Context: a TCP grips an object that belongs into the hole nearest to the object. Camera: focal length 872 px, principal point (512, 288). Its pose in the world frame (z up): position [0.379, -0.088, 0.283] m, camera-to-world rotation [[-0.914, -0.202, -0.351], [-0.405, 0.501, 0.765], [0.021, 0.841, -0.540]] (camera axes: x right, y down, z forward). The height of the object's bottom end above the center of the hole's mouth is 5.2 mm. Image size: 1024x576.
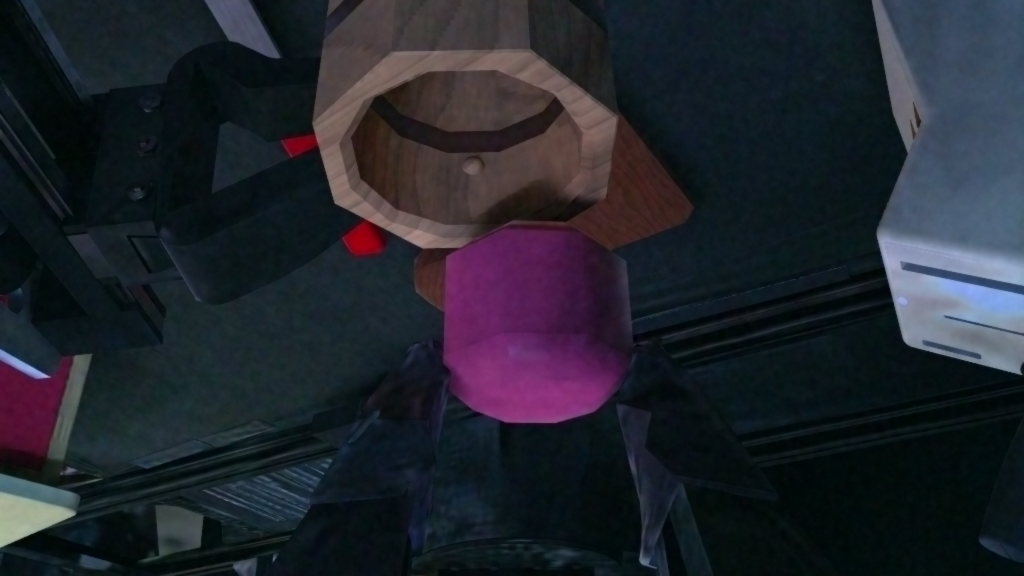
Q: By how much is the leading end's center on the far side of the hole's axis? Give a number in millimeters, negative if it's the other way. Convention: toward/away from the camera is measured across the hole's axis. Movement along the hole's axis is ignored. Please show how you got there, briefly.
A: Leading end at (532, 251), hole at (469, 161)
Gap along the axis ≈ 5.2 mm
Pushed straight in, it lands at (531, 225)
Its miss has a component of 64.6 px away from the camera
Scale that way ≈ 4.12 px/mm
Offset = 64.6 / 4.12 = 15.7 mm
Final answer: 15.7

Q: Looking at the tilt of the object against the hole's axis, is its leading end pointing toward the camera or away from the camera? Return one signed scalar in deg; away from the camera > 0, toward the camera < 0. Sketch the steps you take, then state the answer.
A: If it were straight, the object would be seen about 55° from end-on
It's seen about 60° from end-on
Its rear end leans 60 - 55 = 5° away from the camera, so its leading end points toward the camera
Final answer: -5

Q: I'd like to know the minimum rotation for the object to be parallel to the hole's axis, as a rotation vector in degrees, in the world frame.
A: [4, 1, 0]

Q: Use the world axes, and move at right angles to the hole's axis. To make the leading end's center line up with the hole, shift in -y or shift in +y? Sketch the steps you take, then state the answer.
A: Move right ≈ -9.3 mm, along [-0.91, -0.41, 0.00]
Move away from the camera ≈ -15.7 mm, along [-0.41, 0.91, 0.00]
y: -9.3 × -0.41 + -15.7 × 0.91 = -10.5 mm
Final answer: -y

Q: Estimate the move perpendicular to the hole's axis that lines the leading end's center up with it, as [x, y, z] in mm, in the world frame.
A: [14.9, -10.5, 0.0]

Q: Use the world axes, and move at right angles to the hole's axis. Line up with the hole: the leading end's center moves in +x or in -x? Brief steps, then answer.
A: Move right ≈ -9.3 mm, along [-0.91, -0.41, 0.00]
Move away from the camera ≈ -15.7 mm, along [-0.41, 0.91, 0.00]
x: -9.3 × -0.91 + -15.7 × -0.41 = 14.9 mm
Final answer: +x

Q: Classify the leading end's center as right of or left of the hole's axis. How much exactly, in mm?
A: right, 9.3 mm

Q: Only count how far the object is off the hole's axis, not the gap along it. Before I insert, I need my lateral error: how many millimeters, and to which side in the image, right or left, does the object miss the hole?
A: 9.3 mm, right
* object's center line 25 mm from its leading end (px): (536, 401)
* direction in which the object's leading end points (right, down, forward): [-0.01, -0.88, 0.47]
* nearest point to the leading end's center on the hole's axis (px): (469, 189)
